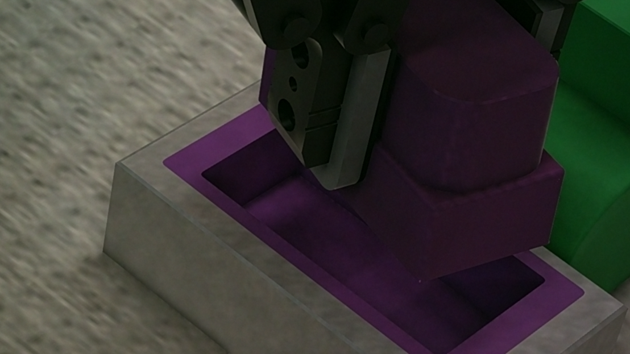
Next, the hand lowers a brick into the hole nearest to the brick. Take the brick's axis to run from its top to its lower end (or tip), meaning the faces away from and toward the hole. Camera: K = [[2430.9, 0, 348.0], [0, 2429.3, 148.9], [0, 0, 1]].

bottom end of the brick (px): [399, 169]
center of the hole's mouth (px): [372, 226]
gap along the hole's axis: 16.3 mm
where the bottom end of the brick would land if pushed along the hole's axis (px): [385, 227]
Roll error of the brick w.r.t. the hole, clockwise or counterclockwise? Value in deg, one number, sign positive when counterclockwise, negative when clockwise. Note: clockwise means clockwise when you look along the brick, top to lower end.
-17
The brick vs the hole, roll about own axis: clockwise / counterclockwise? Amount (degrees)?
17 degrees clockwise
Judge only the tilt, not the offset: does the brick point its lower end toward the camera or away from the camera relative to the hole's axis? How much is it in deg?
4 degrees toward
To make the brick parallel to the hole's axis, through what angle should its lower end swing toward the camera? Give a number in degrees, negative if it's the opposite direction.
-4
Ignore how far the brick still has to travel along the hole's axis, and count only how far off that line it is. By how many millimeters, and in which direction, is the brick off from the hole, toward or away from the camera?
0.8 mm away from the camera
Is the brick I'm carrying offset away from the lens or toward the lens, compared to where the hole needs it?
It's offset away from the lens.
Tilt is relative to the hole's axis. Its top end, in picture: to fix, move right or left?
right
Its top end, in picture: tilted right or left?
left
